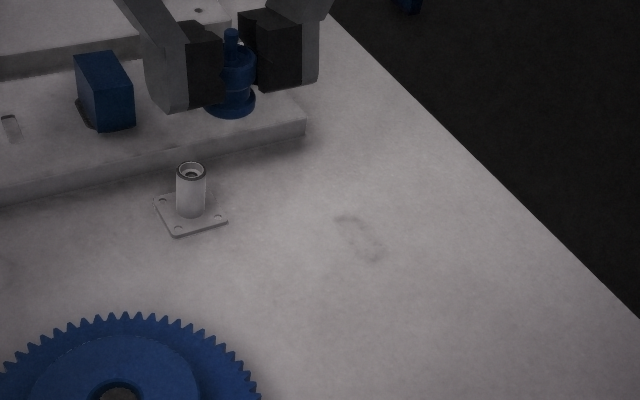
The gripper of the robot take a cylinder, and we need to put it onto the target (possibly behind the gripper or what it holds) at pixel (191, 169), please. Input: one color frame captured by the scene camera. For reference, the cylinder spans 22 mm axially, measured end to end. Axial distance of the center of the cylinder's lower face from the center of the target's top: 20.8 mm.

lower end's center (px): (228, 104)
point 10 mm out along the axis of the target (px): (191, 141)
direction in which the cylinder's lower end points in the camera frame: [-0.13, 0.73, 0.67]
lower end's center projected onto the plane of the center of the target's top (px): (224, 163)

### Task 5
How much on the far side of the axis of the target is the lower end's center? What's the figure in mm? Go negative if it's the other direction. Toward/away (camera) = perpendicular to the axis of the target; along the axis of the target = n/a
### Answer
3

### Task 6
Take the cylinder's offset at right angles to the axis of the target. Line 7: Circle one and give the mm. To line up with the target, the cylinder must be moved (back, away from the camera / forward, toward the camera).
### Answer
Forward, toward the camera, 3 mm

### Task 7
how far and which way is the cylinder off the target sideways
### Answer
9 mm right
